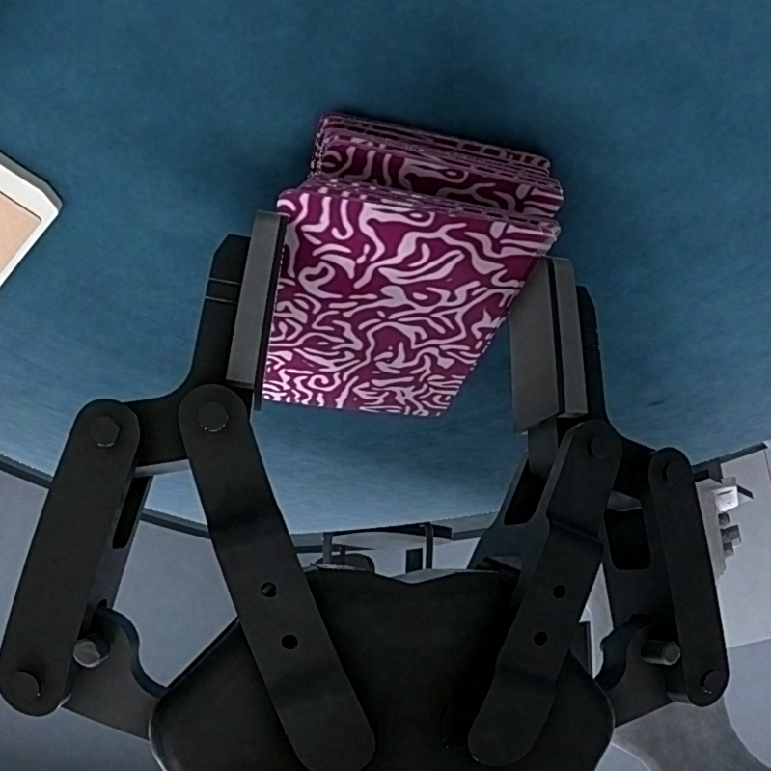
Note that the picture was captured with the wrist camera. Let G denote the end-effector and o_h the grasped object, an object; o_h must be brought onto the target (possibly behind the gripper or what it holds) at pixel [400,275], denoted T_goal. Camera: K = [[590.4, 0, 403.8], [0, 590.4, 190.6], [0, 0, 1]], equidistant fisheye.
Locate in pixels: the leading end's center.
(389, 319)

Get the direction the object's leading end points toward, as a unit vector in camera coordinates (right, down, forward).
[-0.02, -0.66, 0.75]

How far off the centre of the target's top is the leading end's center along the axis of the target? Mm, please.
14.7 mm

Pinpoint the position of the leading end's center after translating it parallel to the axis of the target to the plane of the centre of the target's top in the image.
(391, 272)

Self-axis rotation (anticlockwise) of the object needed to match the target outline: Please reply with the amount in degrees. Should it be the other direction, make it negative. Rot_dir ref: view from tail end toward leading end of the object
-1

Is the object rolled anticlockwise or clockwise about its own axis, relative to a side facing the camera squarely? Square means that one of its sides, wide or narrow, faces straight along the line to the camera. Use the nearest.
Clockwise

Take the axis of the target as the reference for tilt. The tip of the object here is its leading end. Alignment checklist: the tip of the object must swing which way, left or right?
right

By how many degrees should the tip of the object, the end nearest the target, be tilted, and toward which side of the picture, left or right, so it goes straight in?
2° to the right

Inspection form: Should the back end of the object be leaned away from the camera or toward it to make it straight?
The back end should be leaned 6° away from the camera.

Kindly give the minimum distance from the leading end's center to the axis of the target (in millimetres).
2.8
